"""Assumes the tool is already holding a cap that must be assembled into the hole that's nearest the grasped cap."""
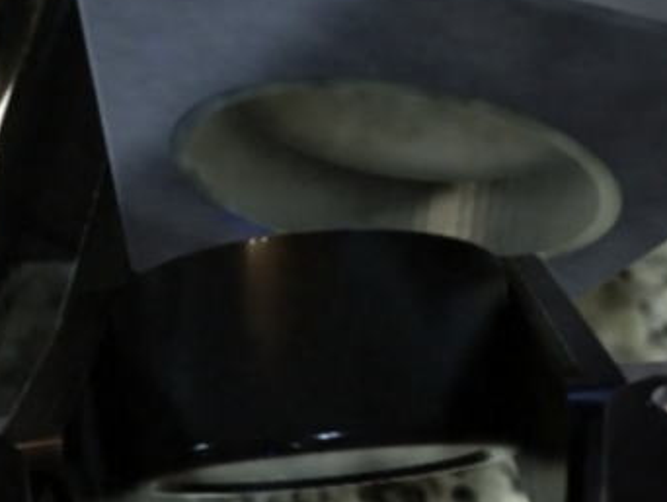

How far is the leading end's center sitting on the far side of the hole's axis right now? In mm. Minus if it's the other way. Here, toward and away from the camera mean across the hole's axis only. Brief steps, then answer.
Leading end at x=311, y=294, hole at x=391, y=191
Gap along the axis ≈ 14.4 mm
Pushed straight in, it lands at x=331, y=183
Its miss has a component of 2.2 px away from the camera
Scale that way ≈ 3.16 px/mm
Offset = 2.2 / 3.16 = 0.7 mm
Answer: 0.7
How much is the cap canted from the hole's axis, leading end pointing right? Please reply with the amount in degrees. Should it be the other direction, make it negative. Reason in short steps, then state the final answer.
Leading end at x=311, y=294
20 mm back along its center line: x=326, y=463
If it were straight, that would be at x=281, y=461
The difference has a component of 44.5 px right
At about 8.84 px/mm, that's 44.5 / 8.84 = 5.0 mm
Its tail end leans asin(5.0 / 20) = 14° that way, so its leading end points left
Answer: -14
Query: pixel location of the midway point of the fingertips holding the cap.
x=316, y=338
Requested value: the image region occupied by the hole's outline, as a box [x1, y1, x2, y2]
[189, 89, 599, 261]
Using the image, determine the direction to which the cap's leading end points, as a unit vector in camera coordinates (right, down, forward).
[-0.10, -0.95, 0.28]
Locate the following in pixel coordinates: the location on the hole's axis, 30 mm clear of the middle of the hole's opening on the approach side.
x=353, y=432
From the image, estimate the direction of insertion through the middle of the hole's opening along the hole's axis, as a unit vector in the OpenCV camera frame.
[0.16, -0.94, 0.29]
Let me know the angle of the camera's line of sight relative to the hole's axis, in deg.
67
